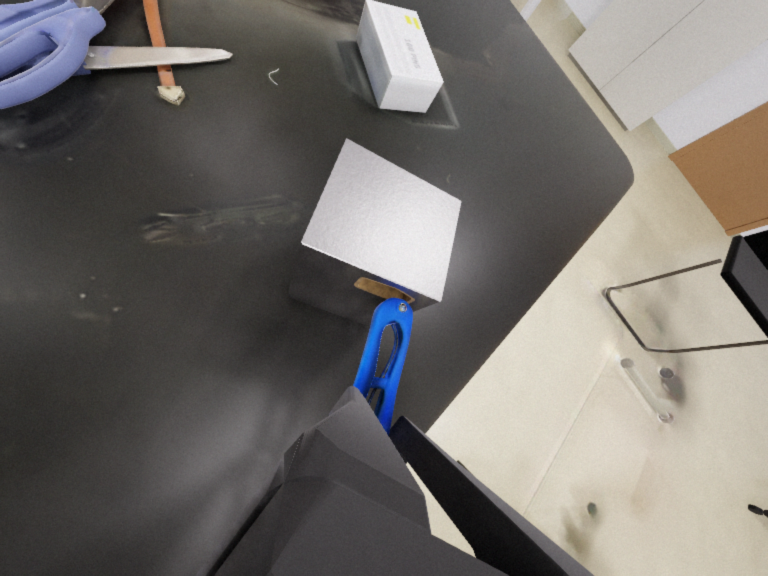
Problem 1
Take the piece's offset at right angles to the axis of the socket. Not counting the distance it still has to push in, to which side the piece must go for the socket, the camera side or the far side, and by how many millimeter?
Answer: To the camera side, 2.4 mm.

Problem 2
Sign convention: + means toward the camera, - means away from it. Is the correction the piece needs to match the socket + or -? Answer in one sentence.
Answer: The correction is +.

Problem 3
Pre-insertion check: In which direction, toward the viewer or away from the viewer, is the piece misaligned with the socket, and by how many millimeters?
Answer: Away from the viewer, 2.4 mm

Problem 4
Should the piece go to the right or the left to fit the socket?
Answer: It should go to the left.

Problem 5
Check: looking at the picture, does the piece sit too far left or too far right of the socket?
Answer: Too far right

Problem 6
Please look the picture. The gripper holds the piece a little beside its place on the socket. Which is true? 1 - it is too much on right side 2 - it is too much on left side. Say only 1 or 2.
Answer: 1
